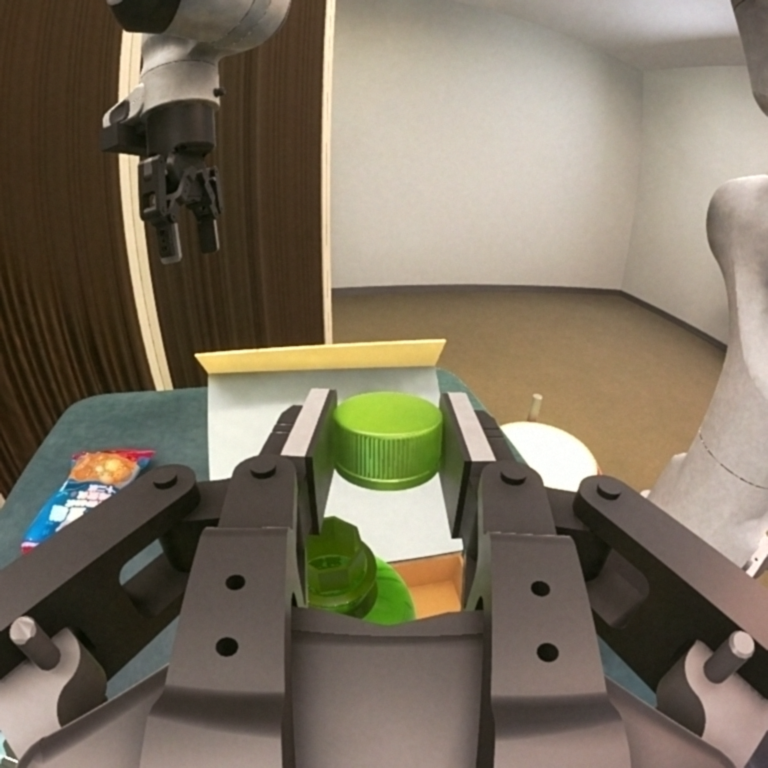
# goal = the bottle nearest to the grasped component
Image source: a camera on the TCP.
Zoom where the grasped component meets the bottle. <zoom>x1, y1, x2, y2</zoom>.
<zoom>310, 340, 590, 620</zoom>
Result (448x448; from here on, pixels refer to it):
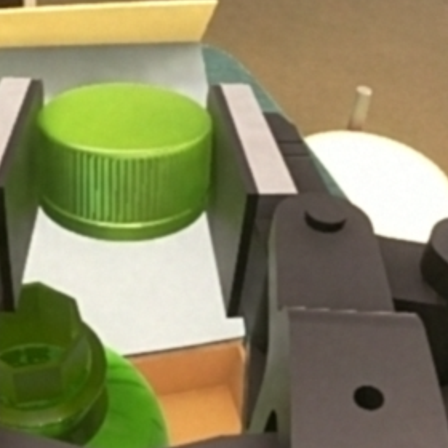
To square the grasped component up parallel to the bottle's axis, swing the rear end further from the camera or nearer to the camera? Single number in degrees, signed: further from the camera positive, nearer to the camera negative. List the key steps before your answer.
If it were straight, the grasped component would be seen about 49° from end-on
It's seen about 59° from end-on
Its rear end leans 59 - 49 = 10° further from the camera, so its lower end points nearer to the camera
So: -10
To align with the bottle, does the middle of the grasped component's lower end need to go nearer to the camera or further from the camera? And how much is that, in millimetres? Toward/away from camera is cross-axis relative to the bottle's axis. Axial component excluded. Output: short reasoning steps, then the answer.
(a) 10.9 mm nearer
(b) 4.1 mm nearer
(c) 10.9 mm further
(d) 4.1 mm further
Lower end at (122, 194), bottle at (26, 325)
Gap along the axis ≈ 32.0 mm
Pushed straight on, it lands at (118, 307)
Its miss has a component of 15.1 px further from the camera
Scale that way ≈ 3.7 px/mm
Offset = 15.1 / 3.7 = 4.1 mm
So: b
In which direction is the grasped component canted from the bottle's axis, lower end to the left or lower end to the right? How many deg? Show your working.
Lower end at (122, 194)
10 mm back along its center line: (124, 143)
If it were straight, that would be at (124, 148)
The difference has a component of 0.3 px to the right
At about 5.88 px/mm, that's 0.3 / 5.88 = 0.1 mm
Its rear end leans asin(0.1 / 10) = 1° that way, so its lower end points to the left
So: Left, 1°
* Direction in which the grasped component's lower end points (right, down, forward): [-0.02, 0.94, 0.33]
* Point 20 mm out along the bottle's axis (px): (18, 259)
